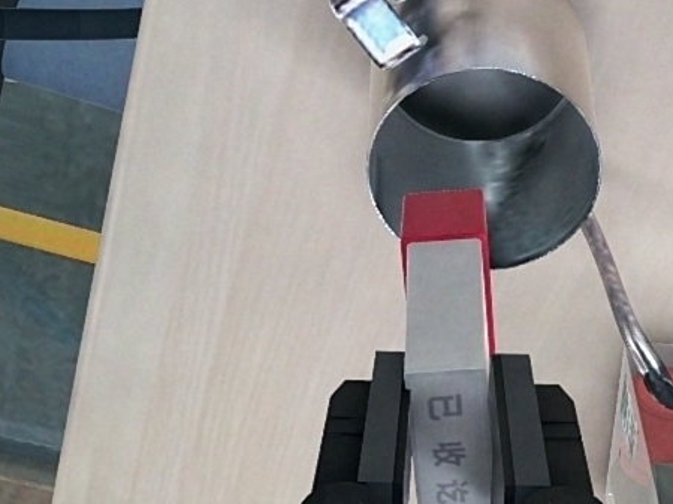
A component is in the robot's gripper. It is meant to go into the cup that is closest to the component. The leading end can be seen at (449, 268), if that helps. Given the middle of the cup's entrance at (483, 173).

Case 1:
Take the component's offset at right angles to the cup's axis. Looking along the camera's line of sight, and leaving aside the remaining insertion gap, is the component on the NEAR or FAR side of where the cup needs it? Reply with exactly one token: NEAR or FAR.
NEAR
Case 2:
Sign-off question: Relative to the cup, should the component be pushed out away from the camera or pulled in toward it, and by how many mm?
Out away from the camera, 4.0 mm
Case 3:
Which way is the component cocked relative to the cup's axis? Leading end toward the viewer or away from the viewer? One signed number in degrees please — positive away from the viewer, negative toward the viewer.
7.3
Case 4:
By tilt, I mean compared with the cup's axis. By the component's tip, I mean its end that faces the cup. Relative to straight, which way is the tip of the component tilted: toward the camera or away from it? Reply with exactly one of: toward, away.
away
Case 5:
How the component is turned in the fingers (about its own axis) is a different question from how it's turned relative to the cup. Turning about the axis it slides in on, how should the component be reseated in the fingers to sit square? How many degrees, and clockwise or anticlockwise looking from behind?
5.6 degrees clockwise
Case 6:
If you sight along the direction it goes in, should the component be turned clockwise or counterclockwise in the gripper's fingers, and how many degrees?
Clockwise, 5.6 degrees
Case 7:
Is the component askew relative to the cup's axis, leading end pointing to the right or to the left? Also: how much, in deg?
left, 0.9°
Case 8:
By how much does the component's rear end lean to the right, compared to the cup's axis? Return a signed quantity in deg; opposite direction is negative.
0.9
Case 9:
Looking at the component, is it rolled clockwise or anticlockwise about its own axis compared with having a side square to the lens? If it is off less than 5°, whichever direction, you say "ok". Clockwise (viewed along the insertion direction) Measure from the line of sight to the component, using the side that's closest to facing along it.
ok
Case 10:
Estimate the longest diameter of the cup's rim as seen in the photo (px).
230 px
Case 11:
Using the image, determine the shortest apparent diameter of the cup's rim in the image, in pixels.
198 px
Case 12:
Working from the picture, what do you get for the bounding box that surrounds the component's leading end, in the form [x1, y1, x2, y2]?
[403, 187, 493, 344]
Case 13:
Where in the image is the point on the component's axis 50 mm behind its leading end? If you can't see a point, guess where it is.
(451, 401)
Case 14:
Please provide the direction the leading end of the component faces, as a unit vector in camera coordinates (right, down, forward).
[0.00, -0.31, 0.95]
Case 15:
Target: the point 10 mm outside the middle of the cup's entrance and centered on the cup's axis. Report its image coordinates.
(484, 193)
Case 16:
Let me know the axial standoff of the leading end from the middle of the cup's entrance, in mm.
47.9 mm
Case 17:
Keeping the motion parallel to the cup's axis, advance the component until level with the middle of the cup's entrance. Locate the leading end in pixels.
(450, 161)
